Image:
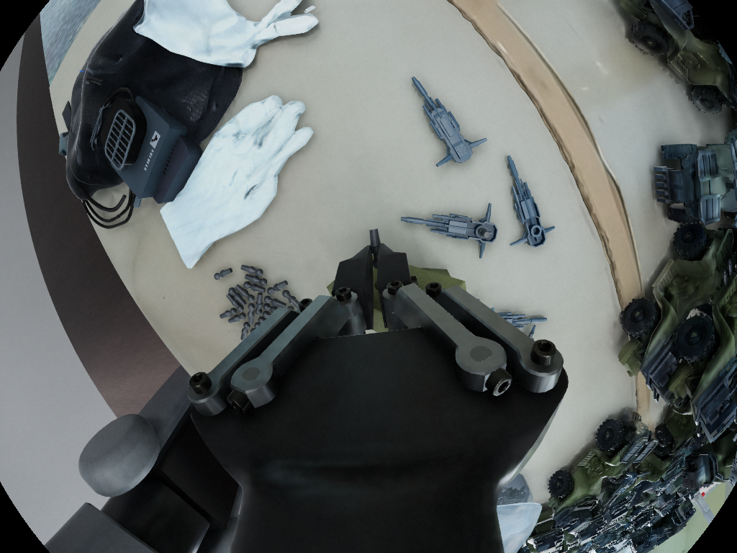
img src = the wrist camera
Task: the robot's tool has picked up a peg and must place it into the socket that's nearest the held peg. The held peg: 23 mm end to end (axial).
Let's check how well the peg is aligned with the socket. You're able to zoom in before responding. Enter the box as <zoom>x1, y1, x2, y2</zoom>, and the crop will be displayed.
<zoom>340, 200, 440, 300</zoom>
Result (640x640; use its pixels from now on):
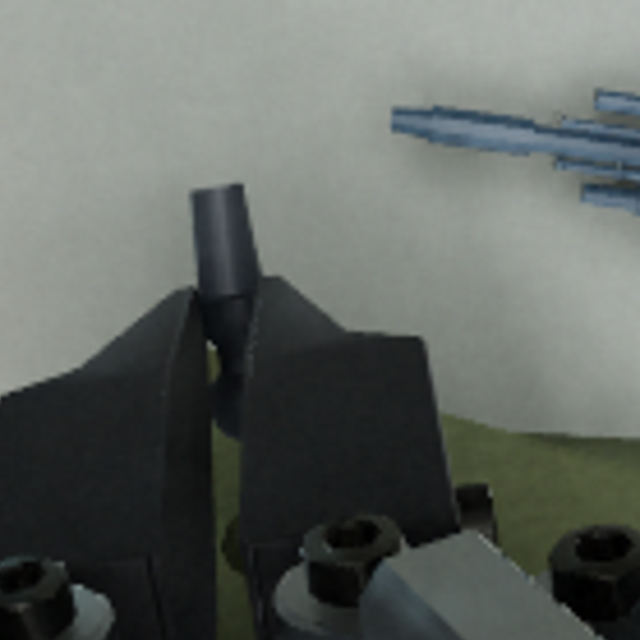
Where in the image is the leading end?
(254, 442)
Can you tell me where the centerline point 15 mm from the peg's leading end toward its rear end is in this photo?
(229, 276)
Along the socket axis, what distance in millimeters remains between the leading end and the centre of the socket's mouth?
7.5 mm
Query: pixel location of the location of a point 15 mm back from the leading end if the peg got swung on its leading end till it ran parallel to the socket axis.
(202, 305)
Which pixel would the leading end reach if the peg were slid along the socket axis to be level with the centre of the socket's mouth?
(278, 505)
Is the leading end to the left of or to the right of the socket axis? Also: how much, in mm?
0.4 mm left
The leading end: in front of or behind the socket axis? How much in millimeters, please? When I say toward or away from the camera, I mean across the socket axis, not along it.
4.1 mm behind
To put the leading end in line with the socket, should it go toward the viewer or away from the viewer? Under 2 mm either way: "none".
Toward
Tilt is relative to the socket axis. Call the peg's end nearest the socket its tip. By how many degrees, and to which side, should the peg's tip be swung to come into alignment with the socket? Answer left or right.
12.0 degrees, right
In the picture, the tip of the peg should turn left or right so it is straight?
right
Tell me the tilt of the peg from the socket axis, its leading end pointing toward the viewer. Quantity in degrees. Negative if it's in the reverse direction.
22.1
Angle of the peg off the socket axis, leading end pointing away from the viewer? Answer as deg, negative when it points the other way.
-22.1
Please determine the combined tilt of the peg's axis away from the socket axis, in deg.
25.0
